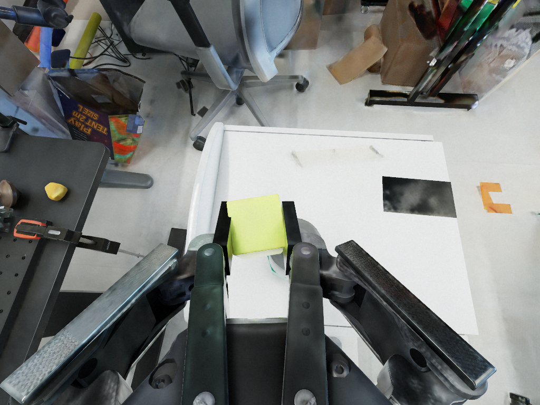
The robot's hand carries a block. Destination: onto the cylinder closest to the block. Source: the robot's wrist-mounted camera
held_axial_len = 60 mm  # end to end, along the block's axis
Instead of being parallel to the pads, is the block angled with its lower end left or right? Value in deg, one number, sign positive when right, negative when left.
0.7

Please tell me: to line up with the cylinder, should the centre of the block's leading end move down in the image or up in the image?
down

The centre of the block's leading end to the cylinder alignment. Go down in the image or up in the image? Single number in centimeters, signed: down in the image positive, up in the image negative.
0.5

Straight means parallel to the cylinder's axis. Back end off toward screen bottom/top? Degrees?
Toward screen bottom, 5.5°

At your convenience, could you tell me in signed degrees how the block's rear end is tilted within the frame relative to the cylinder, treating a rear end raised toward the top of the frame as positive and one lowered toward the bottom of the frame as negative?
-5.5°

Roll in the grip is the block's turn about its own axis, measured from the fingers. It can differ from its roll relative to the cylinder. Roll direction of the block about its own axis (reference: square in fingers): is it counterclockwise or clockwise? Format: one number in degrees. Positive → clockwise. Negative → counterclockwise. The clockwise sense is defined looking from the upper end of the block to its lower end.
-8.4
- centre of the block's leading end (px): [259, 237]
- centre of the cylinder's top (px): [295, 245]
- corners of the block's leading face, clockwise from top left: [237, 221], [275, 215], [281, 253], [242, 259]
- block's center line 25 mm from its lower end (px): [258, 232]
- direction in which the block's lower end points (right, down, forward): [-0.01, 0.25, 0.97]
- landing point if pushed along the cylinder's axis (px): [259, 239]
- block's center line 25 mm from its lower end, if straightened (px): [257, 228]
